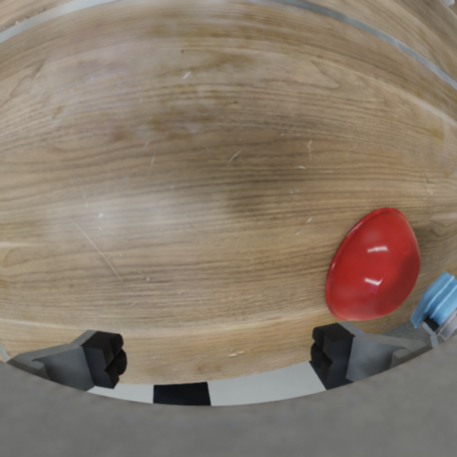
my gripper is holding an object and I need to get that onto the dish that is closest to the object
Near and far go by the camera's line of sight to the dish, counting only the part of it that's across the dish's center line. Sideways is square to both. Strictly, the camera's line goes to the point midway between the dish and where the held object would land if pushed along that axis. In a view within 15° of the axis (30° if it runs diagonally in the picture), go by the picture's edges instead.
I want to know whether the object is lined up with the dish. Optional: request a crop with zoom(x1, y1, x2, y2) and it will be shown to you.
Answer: zoom(287, 170, 457, 340)
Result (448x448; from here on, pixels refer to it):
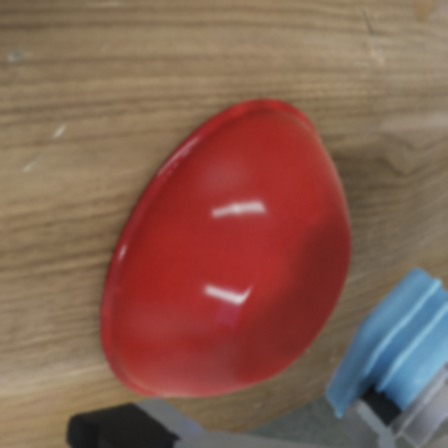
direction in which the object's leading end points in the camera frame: [-0.28, -0.50, 0.82]
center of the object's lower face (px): [368, 331]
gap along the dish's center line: 41.9 mm
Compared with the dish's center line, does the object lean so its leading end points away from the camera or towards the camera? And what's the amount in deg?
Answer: 11° towards
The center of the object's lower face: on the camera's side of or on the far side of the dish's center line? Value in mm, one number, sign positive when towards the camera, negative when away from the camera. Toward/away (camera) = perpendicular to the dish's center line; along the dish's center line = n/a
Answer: 4.8
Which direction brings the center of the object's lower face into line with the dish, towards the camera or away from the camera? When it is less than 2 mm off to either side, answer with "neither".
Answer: away
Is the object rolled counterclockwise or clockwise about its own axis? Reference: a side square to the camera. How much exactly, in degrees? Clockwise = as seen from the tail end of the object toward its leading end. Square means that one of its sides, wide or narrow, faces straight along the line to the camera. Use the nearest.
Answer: 35° clockwise
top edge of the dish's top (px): [344, 216]
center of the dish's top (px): [298, 302]
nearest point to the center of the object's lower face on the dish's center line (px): [363, 347]
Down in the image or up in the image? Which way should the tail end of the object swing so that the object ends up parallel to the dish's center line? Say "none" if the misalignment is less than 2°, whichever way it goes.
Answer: up
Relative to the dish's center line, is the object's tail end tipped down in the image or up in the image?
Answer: down
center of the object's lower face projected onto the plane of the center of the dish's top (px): [301, 287]
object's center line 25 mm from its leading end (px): [407, 370]
